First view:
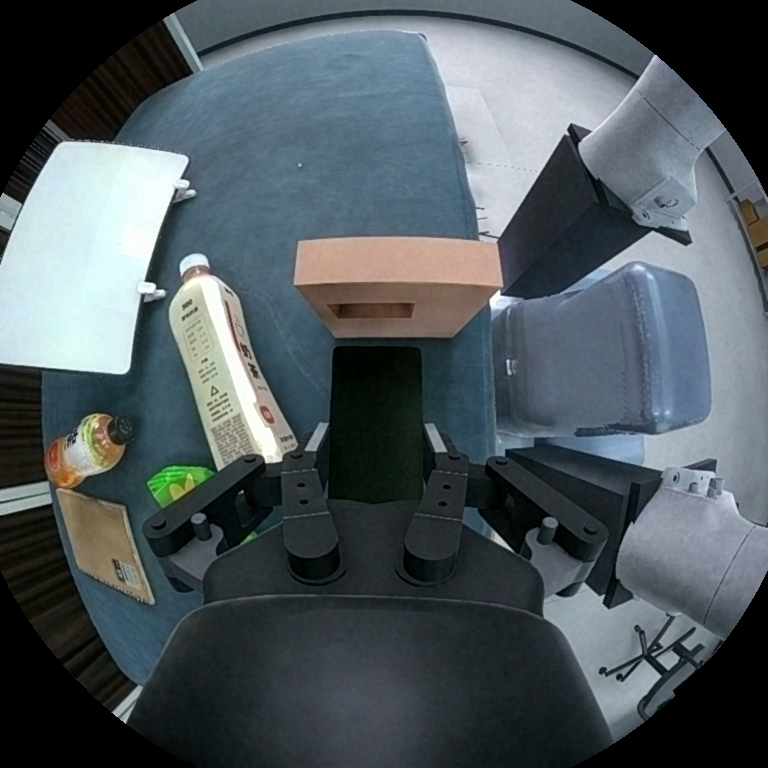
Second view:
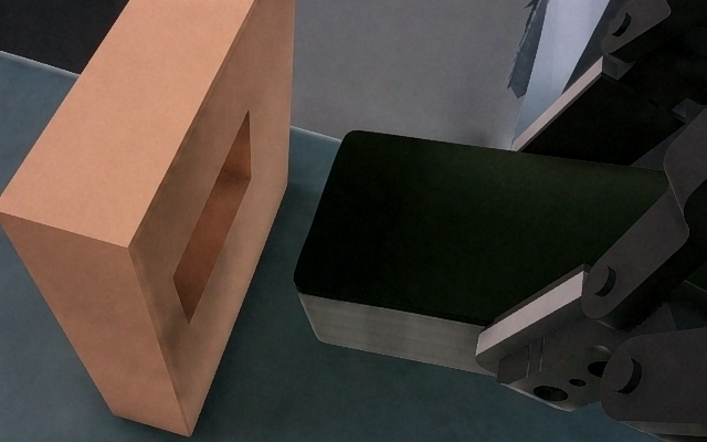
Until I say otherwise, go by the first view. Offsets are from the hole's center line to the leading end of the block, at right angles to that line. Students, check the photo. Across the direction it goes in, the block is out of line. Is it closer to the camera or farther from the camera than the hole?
Closer

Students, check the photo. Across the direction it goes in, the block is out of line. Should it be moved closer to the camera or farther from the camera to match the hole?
Farther

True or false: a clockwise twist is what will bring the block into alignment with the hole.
False

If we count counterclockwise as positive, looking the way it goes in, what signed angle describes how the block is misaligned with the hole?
-2.9°

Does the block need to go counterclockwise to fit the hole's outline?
Yes

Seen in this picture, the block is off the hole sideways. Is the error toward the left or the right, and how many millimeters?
Toward the right, 3.1 mm

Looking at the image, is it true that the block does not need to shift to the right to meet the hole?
Yes

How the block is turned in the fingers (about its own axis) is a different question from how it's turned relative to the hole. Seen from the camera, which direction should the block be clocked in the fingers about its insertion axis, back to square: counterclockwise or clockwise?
counterclockwise

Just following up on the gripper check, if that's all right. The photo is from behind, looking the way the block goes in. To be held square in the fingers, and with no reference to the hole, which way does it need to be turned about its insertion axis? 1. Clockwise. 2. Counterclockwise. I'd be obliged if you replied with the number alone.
2

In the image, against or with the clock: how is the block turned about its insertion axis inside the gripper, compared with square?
with the clock

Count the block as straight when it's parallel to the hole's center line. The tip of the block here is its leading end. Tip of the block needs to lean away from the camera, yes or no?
No

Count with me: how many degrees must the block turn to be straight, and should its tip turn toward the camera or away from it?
11.8 degrees, toward the camera.

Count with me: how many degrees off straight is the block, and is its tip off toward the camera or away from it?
11.8 degrees, away from the camera.
